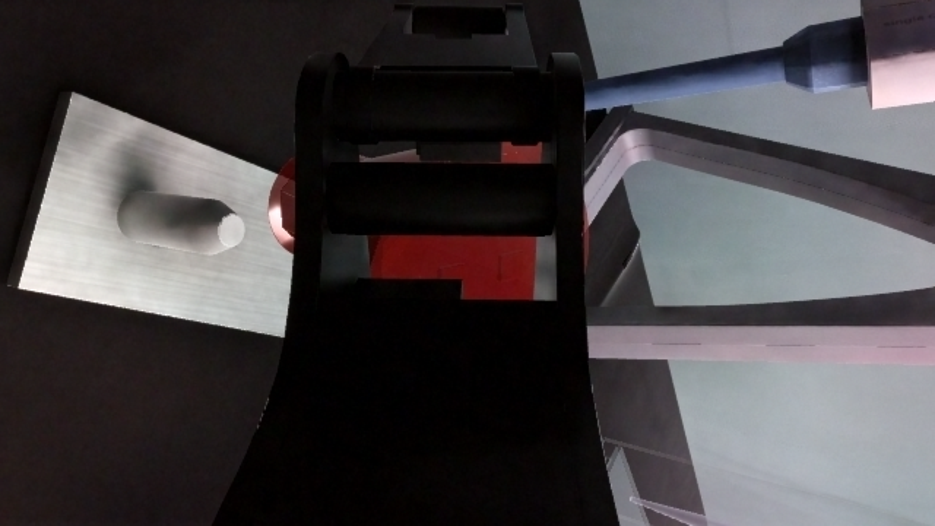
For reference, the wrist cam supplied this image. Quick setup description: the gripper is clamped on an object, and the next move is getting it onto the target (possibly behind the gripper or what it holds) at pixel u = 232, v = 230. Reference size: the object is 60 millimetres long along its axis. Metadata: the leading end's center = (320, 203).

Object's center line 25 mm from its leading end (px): (380, 229)
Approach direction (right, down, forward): [-0.81, -0.12, 0.57]
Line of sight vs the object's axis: 33°
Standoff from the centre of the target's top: 24.9 mm
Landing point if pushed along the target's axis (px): (249, 195)

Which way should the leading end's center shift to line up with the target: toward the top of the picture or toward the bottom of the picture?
Down

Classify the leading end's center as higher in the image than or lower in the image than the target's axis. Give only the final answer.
Higher

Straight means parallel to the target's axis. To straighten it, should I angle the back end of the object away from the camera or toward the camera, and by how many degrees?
Away from the camera, 13 degrees

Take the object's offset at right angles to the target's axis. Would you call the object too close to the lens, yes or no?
No
